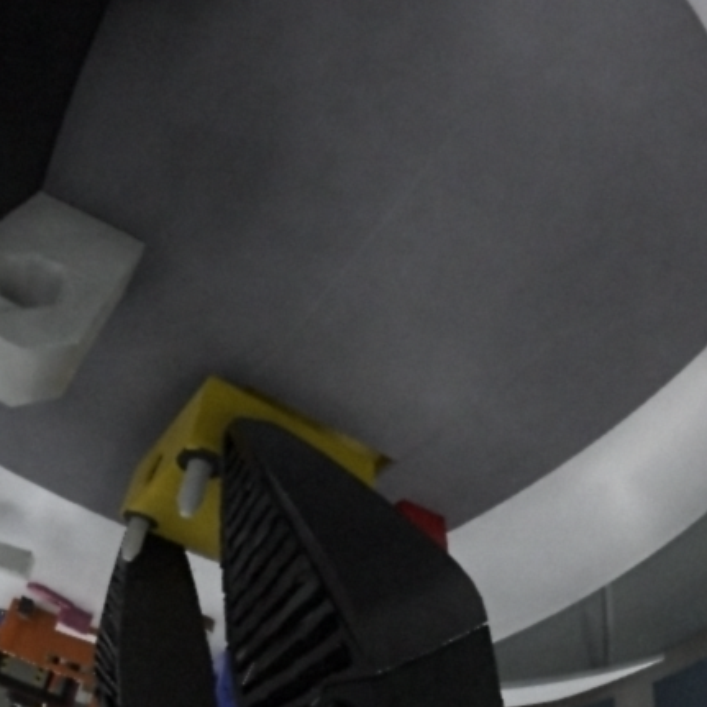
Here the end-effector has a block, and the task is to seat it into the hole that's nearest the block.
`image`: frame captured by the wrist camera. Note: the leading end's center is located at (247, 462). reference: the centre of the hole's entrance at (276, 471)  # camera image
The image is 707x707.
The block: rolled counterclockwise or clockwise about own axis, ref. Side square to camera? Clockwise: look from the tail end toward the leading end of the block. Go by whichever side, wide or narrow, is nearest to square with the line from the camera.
Clockwise
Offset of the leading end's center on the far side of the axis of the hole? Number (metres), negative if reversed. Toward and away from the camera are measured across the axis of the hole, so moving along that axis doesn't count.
-0.0096
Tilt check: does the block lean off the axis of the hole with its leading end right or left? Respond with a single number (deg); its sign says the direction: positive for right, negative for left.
1
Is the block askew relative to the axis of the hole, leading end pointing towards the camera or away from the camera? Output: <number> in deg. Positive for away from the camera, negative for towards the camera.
-1
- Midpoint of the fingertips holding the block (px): (191, 458)
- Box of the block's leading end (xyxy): [139, 371, 373, 521]
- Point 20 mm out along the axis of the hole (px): (268, 533)
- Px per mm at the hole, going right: 3.5
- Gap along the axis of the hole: 0.0052 m
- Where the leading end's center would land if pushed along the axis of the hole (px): (250, 446)
